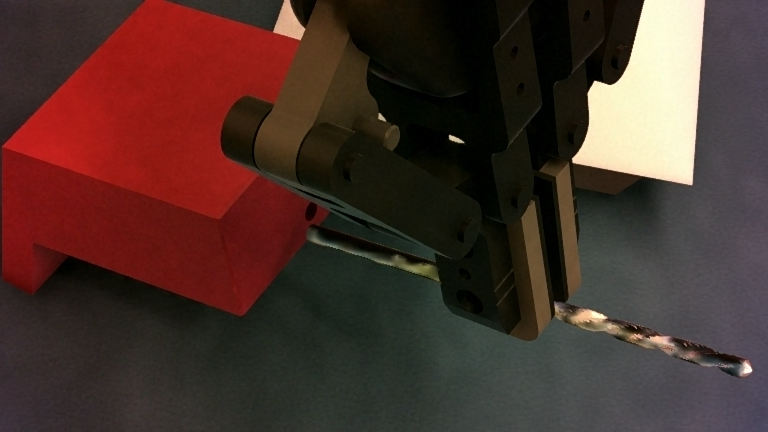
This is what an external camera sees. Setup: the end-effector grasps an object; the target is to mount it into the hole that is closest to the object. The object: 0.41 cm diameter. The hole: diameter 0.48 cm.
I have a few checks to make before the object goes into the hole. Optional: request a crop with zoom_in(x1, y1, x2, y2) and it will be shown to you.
zoom_in(260, 140, 460, 340)
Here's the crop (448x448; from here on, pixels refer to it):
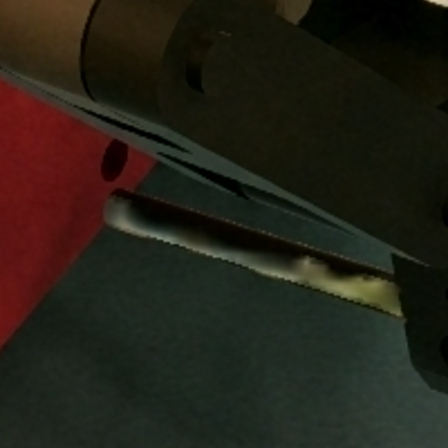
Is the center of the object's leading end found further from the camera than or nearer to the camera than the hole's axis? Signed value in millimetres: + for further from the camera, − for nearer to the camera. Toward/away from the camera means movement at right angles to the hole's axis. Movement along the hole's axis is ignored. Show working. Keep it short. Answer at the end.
Leading end at [116, 207], hole at [114, 159]
Gap along the axis ≈ 3.8 mm
Pushed straight in, it lands at [84, 196]
Its miss has a component of 16.8 px nearer to the camera
Scale that way ≈ 4.88 px/mm
Offset = 16.8 / 4.88 = 3.4 mm
Final answer: -3.4
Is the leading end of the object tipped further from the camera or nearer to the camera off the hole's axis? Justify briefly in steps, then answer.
Leading end at [116, 207]
30 mm back along its center line: [361, 284]
If it were straight, that would be at [372, 292]
The difference has a component of 12.5 px nearer to the camera
At about 4.58 px/mm, that's 12.5 / 4.58 = 2.7 mm
Its back end leans asin(2.7 / 30) = 5° that way, so its leading end points further from the camera
Final answer: further
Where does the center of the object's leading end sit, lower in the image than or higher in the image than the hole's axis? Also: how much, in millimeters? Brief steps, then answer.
Leading end at [116, 207], hole at [114, 159]
Gap along the axis ≈ 3.8 mm
Pushed straight in, it lands at [84, 196]
Its miss has a component of 45.1 px toward the bottom of the picture
Scale that way ≈ 9.99 px/mm
Offset = 45.1 / 9.99 = 4.5 mm
Final answer: lower, 4.5 mm
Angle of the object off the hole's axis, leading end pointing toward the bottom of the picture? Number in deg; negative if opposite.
+1
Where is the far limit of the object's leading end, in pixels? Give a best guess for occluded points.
[127, 210]
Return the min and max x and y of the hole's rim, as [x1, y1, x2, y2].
[101, 136, 128, 182]
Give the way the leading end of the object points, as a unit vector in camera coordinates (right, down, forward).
[-0.80, -0.25, 0.54]
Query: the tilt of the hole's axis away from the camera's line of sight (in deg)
61°
